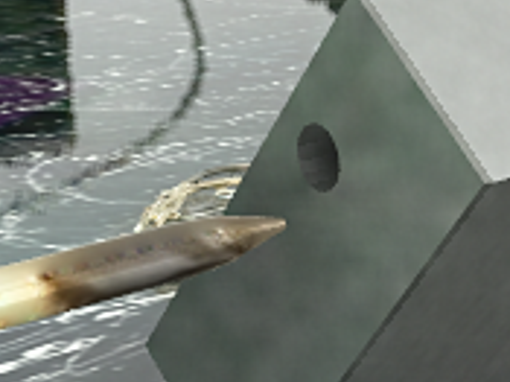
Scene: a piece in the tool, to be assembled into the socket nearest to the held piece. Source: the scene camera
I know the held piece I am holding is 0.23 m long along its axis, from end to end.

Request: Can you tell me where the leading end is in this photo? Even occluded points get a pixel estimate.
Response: (283, 223)
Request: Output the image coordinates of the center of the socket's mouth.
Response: (318, 157)
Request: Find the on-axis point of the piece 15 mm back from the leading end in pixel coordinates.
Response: (127, 263)
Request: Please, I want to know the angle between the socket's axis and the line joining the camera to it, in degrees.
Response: 54°
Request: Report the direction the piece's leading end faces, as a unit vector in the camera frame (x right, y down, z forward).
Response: [0.85, -0.23, 0.47]
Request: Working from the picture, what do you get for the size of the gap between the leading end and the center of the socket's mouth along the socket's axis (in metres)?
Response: 0.005 m
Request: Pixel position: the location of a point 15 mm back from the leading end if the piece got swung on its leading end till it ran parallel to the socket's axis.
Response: (142, 260)
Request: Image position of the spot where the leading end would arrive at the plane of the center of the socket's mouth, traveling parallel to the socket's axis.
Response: (330, 211)
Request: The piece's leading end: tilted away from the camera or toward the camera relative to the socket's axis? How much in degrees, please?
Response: Toward, 12°
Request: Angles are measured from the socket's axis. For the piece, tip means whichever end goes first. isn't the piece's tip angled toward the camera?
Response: yes
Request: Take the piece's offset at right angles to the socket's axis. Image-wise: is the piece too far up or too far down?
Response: Too far down
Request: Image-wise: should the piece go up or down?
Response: Up
